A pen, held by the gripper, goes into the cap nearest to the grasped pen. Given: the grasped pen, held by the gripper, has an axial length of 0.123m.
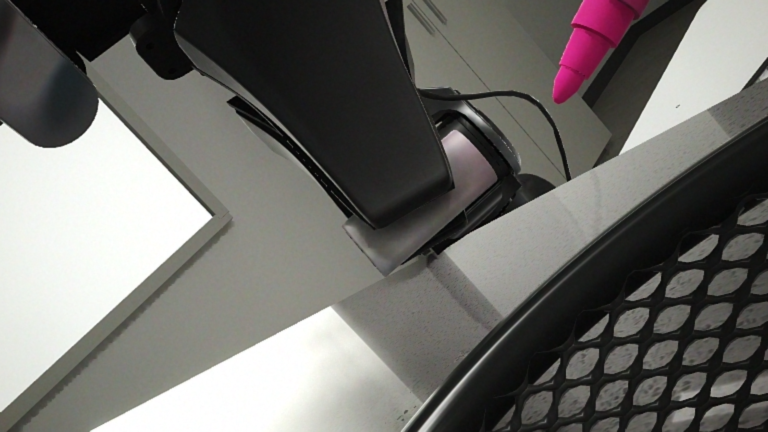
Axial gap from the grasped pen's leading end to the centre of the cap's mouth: 22 mm
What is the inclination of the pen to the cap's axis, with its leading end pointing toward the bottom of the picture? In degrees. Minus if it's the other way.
21
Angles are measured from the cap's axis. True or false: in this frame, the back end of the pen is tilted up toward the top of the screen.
True
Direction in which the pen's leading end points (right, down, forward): [-0.47, 0.88, 0.09]
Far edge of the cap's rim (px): (471, 159)
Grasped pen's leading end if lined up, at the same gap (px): (548, 93)
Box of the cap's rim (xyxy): [456, 134, 493, 177]
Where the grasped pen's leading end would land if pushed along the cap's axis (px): (483, 165)
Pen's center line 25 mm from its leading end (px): (610, 5)
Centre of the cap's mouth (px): (474, 156)
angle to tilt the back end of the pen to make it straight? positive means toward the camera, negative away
-10°
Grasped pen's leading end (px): (556, 103)
